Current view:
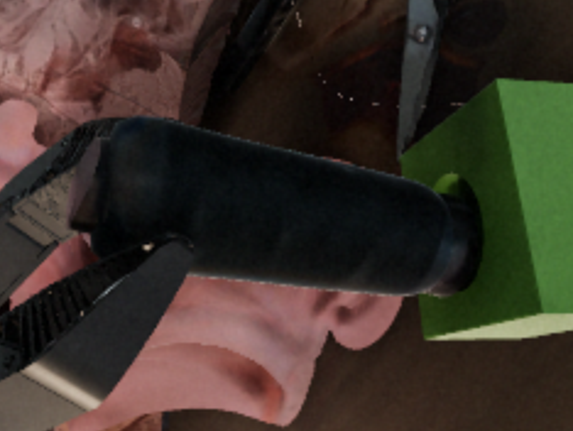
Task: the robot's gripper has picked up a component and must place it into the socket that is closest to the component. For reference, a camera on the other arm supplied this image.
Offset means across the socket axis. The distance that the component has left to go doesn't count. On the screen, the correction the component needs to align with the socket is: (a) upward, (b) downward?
(a) upward

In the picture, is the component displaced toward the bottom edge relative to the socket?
Yes

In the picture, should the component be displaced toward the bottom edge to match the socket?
No

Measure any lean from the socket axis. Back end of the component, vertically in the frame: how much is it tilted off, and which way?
8°, up

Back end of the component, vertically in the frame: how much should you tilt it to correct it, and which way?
8°, down

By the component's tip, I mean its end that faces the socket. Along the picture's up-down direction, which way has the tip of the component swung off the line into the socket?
Downward

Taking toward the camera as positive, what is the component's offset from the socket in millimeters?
5.1 mm

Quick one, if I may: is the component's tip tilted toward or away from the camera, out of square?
Away

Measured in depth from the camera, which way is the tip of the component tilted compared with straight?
Away from the camera

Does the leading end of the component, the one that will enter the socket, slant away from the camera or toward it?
away
